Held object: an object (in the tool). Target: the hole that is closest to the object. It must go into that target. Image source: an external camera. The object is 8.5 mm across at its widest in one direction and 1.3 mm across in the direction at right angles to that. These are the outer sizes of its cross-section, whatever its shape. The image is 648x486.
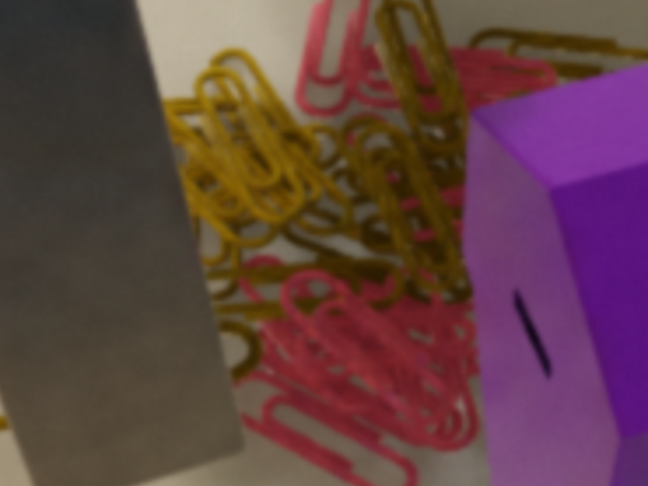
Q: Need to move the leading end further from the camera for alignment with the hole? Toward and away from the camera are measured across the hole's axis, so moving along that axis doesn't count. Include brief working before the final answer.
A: Leading end at (262, 341), hole at (532, 333)
Gap along the axis ≈ 25.0 mm
Pushed straight in, it lands at (508, 273)
Its miss has a component of 6.8 px further from the camera
Scale that way ≈ 2.54 px/mm
Offset = 6.8 / 2.54 = 2.7 mm
So: no
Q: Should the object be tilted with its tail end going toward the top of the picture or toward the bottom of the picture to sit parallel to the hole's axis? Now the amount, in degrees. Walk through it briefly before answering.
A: Leading end at (262, 341)
10 mm back along its center line: (160, 366)
If it were straight, that would be at (161, 368)
The difference has a component of 2.2 px toward the top of the picture
At about 10.57 px/mm, that's 2.2 / 10.57 = 0.2 mm
Its tail end leans asin(0.2 / 10) = 1° that way, so its leading end points toward the bottom of the picture
So: down, 1°
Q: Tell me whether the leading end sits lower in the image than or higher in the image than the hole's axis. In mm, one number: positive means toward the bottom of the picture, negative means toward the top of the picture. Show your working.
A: Leading end at (262, 341), hole at (532, 333)
Gap along the axis ≈ 25.0 mm
Pushed straight in, it lands at (508, 273)
Its miss has a component of 64.2 px toward the top of the picture
Scale that way ≈ 10.3 px/mm
Offset = 64.2 / 10.3 = 6.2 mm
So: -6.2
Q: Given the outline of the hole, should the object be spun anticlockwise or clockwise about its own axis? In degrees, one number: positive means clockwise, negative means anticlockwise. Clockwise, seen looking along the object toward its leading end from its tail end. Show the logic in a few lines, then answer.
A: Across its leading end, its midline runs from (254, 319) to (271, 363)
Matched to the hole, that would run from (253, 314) to (271, 367)
So it's rolled about 11° anticlockwise
So: +11
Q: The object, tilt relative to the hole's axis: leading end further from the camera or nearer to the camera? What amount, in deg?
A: 0°
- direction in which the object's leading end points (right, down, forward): [0.95, -0.24, 0.18]
